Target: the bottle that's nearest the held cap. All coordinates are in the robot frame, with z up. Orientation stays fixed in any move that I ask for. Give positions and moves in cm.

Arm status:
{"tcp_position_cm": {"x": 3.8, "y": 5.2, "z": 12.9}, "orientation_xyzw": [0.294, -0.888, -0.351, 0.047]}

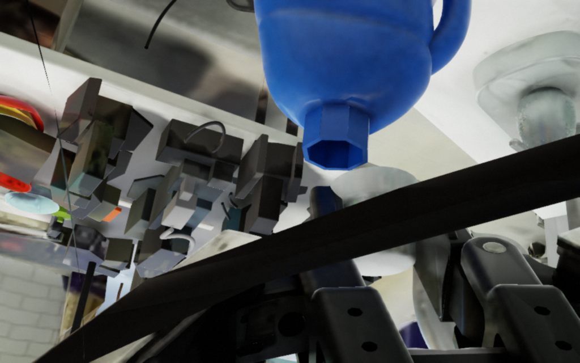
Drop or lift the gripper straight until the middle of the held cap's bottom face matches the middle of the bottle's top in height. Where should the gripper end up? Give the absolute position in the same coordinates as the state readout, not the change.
{"x": 3.8, "y": 5.2, "z": 12.0}
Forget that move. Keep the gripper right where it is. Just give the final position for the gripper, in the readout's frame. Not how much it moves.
{"x": 3.8, "y": 5.2, "z": 12.9}
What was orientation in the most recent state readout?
[0.294, -0.888, -0.351, 0.047]
